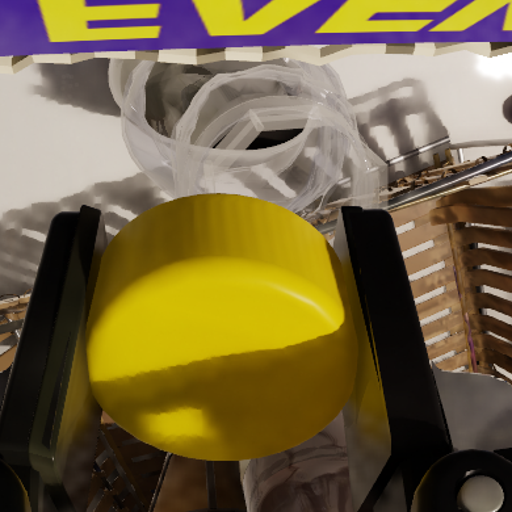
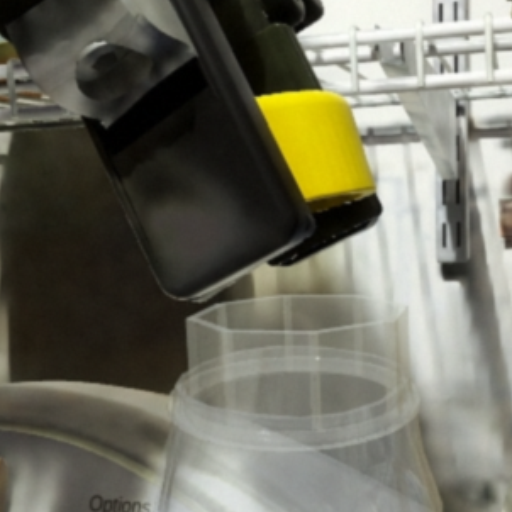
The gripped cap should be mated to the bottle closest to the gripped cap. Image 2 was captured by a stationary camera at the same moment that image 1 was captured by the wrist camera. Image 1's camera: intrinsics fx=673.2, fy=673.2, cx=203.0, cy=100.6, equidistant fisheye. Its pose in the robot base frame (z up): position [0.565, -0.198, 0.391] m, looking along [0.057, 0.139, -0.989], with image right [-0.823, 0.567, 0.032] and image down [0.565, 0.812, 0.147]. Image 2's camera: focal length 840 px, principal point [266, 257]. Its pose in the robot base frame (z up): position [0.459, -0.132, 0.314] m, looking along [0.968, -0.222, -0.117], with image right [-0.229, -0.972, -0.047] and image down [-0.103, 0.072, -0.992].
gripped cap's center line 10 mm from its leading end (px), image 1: [221, 348]

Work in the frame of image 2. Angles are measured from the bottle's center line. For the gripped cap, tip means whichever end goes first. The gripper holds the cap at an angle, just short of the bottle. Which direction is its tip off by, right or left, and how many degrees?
Right, 11.9 degrees

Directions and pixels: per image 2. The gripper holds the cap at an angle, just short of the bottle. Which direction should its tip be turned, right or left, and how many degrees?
Left, 11.9 degrees
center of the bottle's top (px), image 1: [299, 209]
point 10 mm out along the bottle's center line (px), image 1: [311, 231]

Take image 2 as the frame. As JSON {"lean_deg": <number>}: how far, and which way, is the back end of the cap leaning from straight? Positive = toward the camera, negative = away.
{"lean_deg": -8.1}

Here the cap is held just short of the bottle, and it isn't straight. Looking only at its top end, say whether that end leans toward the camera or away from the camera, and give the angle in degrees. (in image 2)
Away from the camera, 8.1°
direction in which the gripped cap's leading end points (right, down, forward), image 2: [0.25, 0.97, -0.03]
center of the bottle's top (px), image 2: [298, 311]
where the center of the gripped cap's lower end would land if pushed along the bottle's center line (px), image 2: [266, 294]
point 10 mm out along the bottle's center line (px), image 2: [295, 238]
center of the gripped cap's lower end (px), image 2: [262, 221]
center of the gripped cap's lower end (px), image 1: [221, 300]

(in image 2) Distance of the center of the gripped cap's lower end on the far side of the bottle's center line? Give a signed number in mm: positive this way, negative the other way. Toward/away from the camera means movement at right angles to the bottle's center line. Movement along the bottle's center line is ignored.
+15.2

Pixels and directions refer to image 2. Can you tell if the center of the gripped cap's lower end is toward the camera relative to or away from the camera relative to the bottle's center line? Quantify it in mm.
15.2 mm away
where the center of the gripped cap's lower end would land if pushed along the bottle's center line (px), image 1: [217, 269]
